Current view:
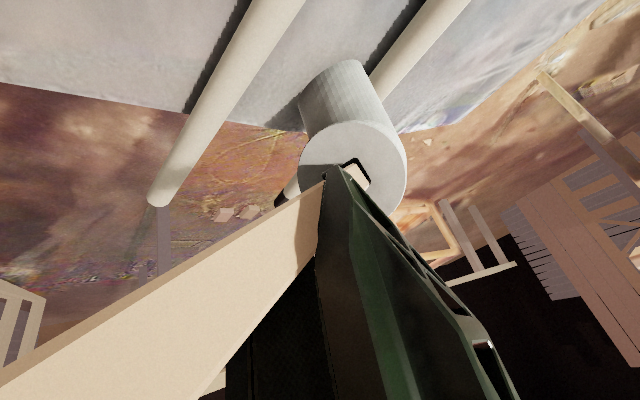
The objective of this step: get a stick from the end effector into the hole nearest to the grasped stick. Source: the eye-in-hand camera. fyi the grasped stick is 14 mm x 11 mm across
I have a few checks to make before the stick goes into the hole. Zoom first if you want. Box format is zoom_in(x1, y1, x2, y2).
zoom_in(290, 120, 420, 250)
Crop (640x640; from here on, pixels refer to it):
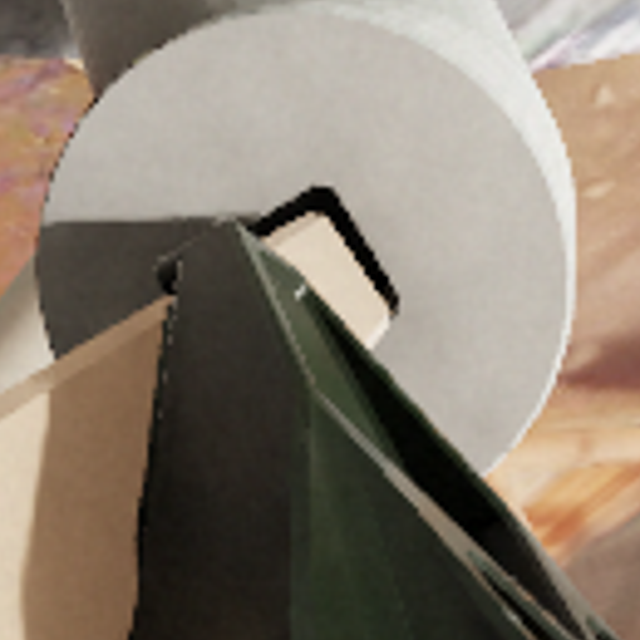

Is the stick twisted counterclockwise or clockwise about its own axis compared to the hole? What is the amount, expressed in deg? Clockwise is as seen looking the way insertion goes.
4 degrees counterclockwise

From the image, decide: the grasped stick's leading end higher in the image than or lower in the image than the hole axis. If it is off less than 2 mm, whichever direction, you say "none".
none

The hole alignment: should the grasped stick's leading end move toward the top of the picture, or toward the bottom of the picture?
up

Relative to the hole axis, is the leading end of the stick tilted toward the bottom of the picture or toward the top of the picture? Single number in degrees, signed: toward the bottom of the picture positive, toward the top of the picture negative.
2

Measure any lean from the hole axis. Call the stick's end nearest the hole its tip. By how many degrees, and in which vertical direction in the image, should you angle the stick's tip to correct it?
2° up

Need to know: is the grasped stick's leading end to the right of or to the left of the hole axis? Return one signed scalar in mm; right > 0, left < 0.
1

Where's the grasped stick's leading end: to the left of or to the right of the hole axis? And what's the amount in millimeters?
1 mm right

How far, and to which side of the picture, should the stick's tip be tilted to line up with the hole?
2° to the left

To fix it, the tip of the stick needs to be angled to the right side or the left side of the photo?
It needs to be angled to the left side.

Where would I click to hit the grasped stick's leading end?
[286, 311]

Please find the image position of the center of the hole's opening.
[286, 290]

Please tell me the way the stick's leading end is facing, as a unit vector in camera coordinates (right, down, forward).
[0.34, -0.26, 0.90]

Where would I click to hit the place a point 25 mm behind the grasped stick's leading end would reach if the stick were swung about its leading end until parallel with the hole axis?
[205, 409]

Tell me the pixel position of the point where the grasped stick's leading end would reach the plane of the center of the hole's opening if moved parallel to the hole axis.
[292, 304]
